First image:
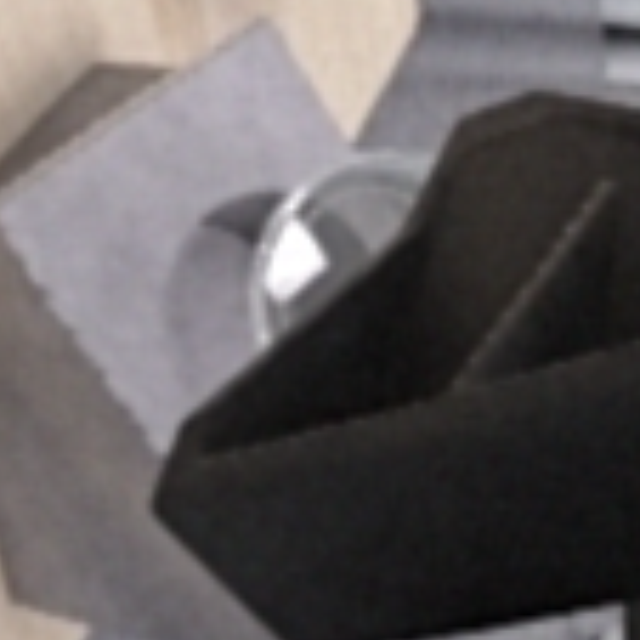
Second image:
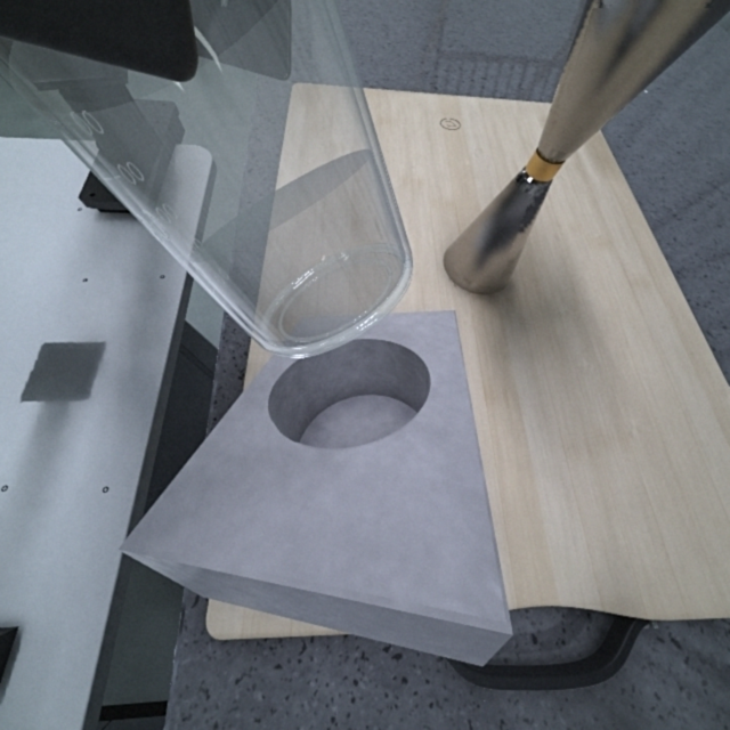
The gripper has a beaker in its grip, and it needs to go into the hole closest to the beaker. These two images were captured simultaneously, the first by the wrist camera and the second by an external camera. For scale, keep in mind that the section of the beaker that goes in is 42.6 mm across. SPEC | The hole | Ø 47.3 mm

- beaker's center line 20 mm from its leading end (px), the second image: (288, 220)
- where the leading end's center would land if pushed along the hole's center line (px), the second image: (350, 373)
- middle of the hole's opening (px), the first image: (288, 328)
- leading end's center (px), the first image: (364, 287)
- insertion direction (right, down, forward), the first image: [-0.66, 0.25, 0.71]
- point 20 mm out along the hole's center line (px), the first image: (360, 310)
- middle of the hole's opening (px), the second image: (348, 380)
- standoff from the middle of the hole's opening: 0.0241 m

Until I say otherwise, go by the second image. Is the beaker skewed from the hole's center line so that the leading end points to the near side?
no

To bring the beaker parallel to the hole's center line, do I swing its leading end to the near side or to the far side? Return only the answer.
near side
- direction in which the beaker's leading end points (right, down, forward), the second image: [0.39, 0.64, 0.67]

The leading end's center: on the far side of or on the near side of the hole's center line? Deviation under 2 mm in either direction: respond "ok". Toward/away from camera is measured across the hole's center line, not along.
far side

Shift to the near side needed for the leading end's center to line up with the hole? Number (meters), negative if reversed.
0.0033
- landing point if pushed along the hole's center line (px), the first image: (276, 311)
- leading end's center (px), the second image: (334, 299)

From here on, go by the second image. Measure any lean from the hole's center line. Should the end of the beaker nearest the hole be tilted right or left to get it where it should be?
left

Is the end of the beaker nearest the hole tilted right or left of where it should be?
right
